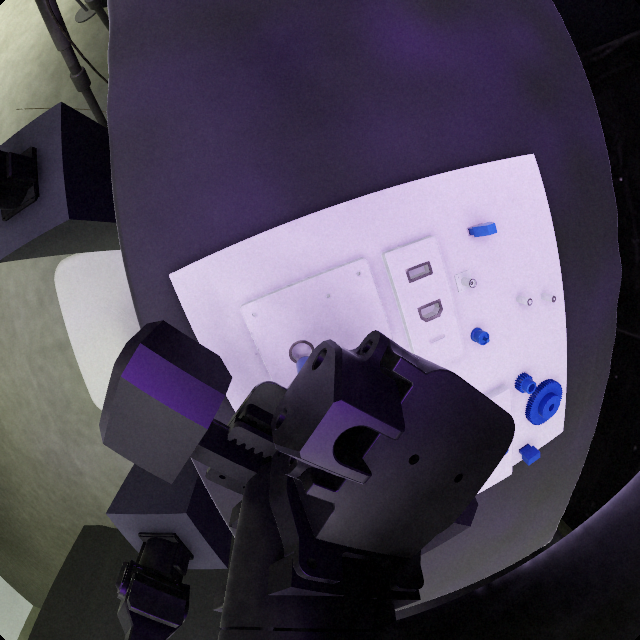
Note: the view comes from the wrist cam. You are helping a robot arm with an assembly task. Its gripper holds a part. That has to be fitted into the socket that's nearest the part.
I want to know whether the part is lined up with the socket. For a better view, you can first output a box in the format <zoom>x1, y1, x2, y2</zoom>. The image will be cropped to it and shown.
<zoom>250, 330, 350, 430</zoom>
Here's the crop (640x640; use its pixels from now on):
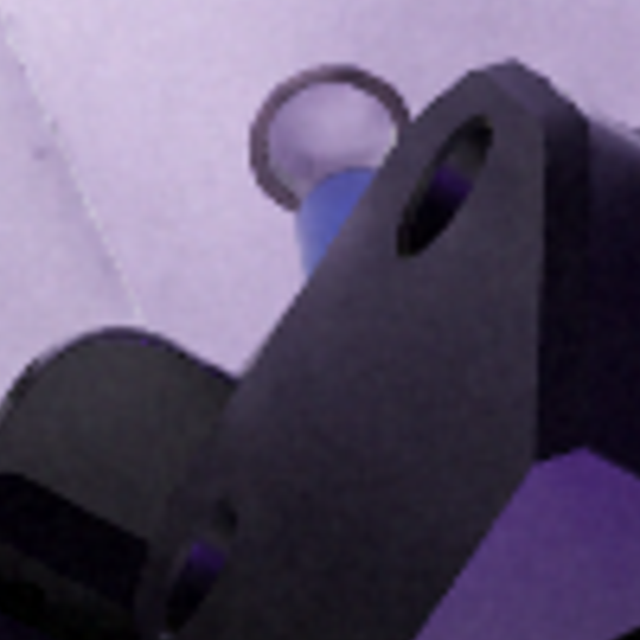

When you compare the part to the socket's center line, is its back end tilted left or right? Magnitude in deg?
Can't tell exactly from this view: somewhere between 8° left and 28° right. I'd look again from closer, or from another side.

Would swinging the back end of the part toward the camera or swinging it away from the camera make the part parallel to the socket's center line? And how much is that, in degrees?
Can't tell exactly from this view: somewhere between 4° toward and 32° away. A closer look or another angle would help.

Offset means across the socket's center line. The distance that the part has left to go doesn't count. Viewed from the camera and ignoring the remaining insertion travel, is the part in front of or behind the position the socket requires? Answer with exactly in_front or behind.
behind

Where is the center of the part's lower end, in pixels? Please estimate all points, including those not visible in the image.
(359, 227)

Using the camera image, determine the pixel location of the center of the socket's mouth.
(332, 146)

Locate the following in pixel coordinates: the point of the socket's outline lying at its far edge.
(342, 206)

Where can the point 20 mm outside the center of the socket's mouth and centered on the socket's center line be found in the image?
(340, 202)

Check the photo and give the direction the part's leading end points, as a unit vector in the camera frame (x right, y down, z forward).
[-0.15, -0.19, 0.97]

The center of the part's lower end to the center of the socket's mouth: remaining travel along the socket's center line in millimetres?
19.7 mm

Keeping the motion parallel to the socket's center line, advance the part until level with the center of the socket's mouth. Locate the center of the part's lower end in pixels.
(349, 171)
